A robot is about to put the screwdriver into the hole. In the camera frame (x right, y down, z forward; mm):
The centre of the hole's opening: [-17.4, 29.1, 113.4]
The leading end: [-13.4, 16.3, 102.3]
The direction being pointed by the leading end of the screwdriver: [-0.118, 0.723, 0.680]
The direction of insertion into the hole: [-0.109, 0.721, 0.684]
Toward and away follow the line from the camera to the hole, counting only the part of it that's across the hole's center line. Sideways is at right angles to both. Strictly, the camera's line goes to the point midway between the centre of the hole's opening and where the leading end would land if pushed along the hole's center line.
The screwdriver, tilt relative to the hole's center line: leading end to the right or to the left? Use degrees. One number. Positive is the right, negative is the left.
-1
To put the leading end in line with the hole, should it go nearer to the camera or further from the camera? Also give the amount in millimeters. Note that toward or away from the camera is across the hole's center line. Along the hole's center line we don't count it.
0.5 mm nearer
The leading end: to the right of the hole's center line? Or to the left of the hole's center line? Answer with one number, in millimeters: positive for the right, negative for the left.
2.2
